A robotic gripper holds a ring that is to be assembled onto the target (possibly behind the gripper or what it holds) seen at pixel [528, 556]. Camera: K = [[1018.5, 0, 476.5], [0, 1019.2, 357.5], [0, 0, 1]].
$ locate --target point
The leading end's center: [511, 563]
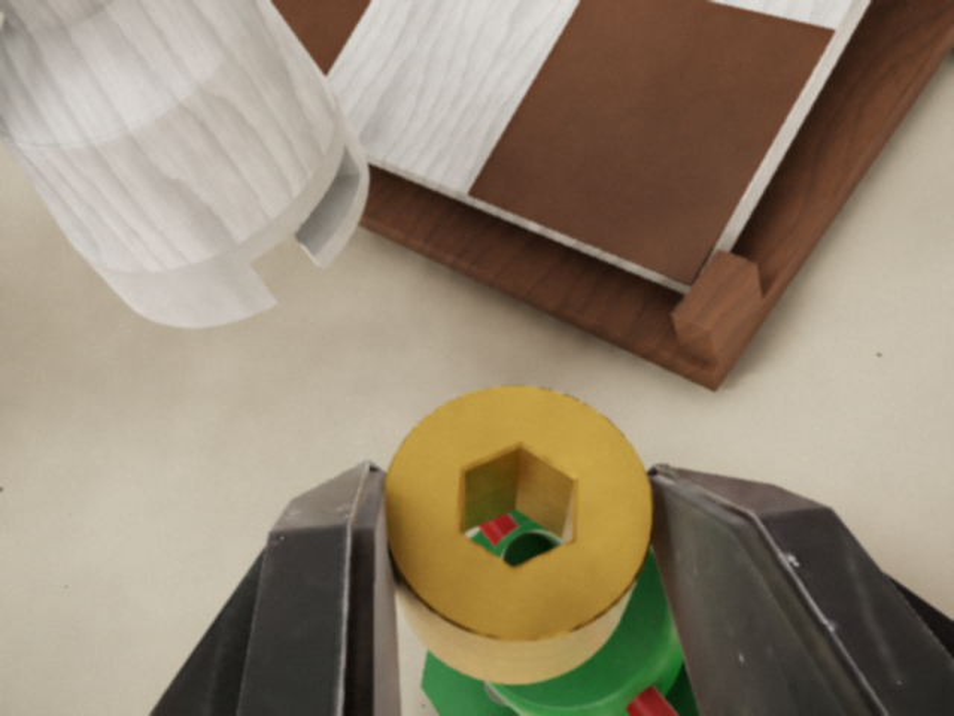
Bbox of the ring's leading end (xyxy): [392, 454, 630, 685]
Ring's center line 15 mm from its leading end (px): [516, 511]
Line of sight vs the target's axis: 26°
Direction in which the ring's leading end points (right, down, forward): [0.00, 0.51, 0.86]
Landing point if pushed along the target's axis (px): [525, 580]
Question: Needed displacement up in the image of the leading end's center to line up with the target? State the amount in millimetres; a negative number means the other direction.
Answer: 2.8
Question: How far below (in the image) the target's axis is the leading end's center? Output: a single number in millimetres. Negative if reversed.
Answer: 2.8
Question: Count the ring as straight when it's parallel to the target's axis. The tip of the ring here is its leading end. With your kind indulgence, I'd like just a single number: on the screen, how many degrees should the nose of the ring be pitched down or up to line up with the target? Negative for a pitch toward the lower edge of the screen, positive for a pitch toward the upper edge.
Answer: -3°
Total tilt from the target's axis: 18°
